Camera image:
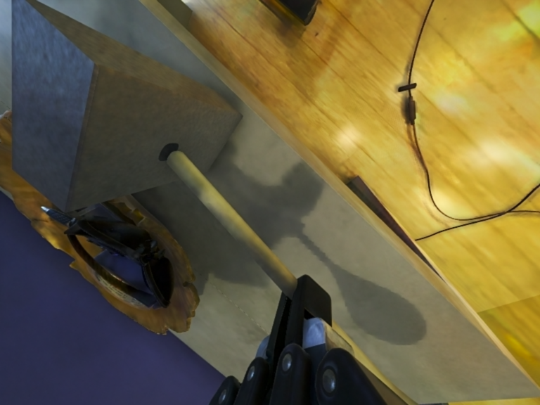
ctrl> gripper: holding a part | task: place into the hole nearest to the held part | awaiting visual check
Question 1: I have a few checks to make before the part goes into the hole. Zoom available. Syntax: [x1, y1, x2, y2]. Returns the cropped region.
[140, 120, 240, 220]
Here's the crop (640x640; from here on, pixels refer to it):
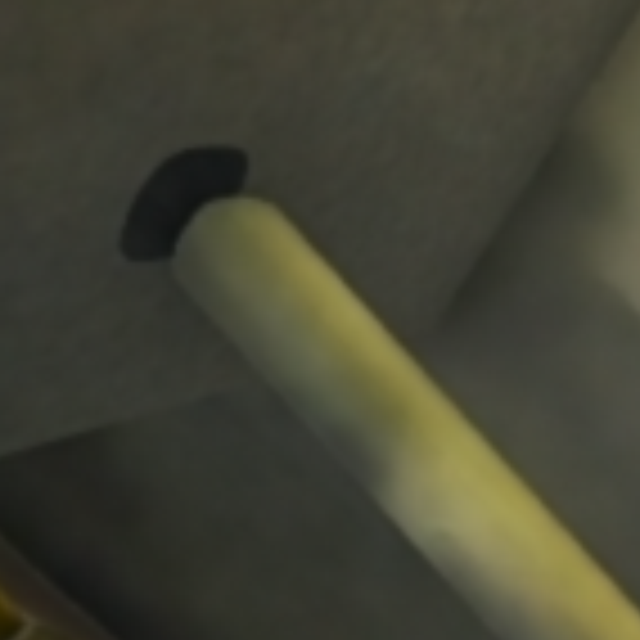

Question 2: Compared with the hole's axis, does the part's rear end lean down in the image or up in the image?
down

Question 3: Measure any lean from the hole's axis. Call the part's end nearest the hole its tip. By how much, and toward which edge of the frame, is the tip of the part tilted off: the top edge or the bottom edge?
5° toward the top edge

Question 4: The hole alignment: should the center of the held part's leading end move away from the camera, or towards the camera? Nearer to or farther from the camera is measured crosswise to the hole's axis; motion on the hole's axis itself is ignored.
towards

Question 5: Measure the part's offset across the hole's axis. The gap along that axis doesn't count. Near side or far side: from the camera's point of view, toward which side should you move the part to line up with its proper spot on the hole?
Near side

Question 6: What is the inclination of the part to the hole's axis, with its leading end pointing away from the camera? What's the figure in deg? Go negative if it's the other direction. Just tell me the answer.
6

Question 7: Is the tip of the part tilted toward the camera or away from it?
away
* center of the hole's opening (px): (186, 204)
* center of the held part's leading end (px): (218, 234)
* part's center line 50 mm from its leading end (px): (567, 618)
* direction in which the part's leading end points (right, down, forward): [-0.68, -0.73, 0.06]
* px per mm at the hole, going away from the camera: 6.3
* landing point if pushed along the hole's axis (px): (196, 214)
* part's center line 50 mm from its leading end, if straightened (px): (609, 586)
